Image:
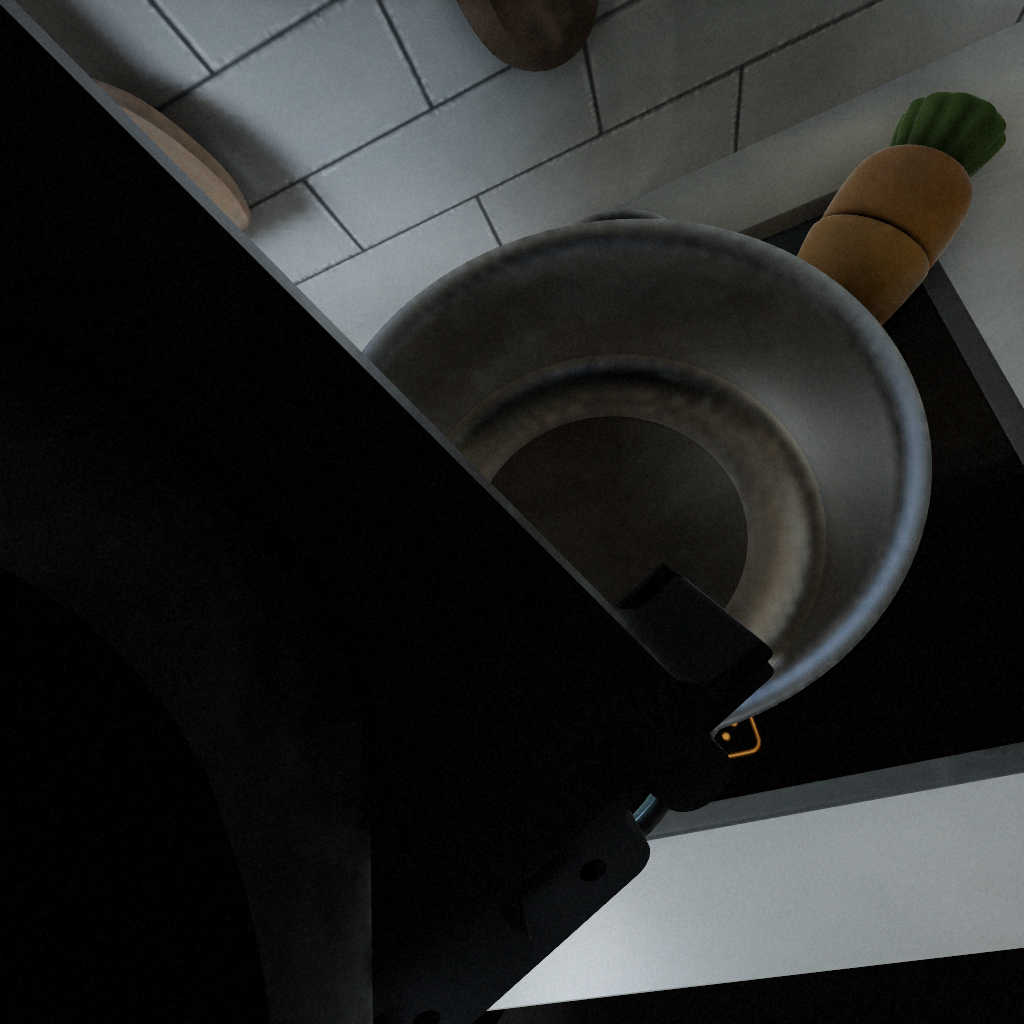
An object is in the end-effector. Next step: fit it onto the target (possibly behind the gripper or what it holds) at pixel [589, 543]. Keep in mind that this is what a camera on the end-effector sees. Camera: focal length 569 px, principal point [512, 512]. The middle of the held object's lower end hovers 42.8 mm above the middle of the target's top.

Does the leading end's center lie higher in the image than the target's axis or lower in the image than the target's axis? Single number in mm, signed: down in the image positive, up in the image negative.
3.4
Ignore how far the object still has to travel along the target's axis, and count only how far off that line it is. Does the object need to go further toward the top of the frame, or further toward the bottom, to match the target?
Further toward the top
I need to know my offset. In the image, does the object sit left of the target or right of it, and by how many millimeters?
Right of it, 11.8 mm
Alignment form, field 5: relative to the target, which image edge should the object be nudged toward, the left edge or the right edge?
Left edge
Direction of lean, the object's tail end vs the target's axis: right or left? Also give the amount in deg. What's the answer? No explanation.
6 degrees right
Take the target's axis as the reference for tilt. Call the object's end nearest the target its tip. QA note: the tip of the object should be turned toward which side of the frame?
Right
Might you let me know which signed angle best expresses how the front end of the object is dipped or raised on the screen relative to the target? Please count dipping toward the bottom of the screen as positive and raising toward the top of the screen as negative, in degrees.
+13°
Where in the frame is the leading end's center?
[603, 529]
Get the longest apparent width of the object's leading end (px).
341
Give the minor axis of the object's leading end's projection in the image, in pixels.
309
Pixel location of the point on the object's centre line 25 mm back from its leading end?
[597, 488]
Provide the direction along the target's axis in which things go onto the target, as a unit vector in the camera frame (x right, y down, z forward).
[0.31, 0.21, 0.93]
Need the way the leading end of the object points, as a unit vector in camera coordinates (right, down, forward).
[0.21, 0.43, 0.88]
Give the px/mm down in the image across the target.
2.7
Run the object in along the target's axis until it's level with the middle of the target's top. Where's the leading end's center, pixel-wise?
[622, 551]
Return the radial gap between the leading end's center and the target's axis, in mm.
12.3
